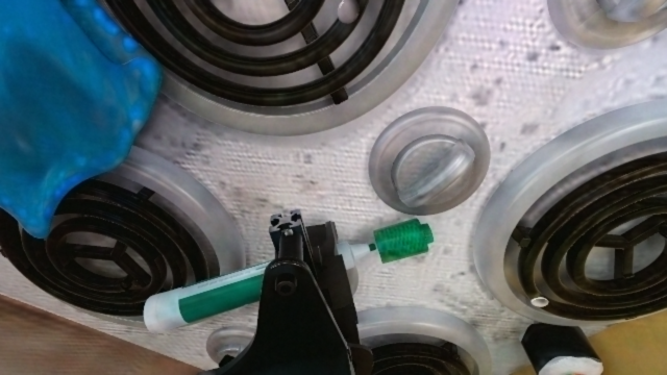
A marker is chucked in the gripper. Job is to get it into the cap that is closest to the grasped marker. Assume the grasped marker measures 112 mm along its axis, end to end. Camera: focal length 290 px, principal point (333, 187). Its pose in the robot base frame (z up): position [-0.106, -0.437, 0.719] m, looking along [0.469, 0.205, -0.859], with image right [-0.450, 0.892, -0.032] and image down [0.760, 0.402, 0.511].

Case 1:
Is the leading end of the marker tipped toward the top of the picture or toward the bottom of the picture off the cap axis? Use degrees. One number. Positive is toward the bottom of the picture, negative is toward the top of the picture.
-2
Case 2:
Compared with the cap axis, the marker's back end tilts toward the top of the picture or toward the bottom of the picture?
Down
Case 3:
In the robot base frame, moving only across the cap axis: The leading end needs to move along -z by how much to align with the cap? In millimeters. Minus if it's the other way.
-2.6
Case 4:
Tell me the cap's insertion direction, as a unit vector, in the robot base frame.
[-0.69, 0.72, -0.10]
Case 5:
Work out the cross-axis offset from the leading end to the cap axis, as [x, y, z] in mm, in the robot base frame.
[-1.3, -0.8, 2.6]
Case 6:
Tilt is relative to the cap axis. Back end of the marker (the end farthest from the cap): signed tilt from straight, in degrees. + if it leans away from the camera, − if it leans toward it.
-11°
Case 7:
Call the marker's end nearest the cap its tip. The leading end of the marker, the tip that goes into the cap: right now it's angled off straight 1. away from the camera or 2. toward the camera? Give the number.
1
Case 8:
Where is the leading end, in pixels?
(375, 246)
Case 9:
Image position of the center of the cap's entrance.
(377, 247)
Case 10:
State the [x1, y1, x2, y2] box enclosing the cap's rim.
[373, 233, 381, 260]
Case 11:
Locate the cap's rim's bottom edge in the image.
(381, 260)
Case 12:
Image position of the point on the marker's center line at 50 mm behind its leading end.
(281, 275)
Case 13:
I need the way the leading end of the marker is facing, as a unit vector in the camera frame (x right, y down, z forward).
[0.96, -0.27, 0.10]
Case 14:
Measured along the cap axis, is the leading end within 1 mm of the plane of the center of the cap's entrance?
Yes
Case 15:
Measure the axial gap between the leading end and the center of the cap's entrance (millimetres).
0.9 mm
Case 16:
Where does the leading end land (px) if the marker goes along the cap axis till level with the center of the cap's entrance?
(377, 245)
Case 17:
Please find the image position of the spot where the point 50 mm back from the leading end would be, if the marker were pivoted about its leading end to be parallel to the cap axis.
(284, 271)
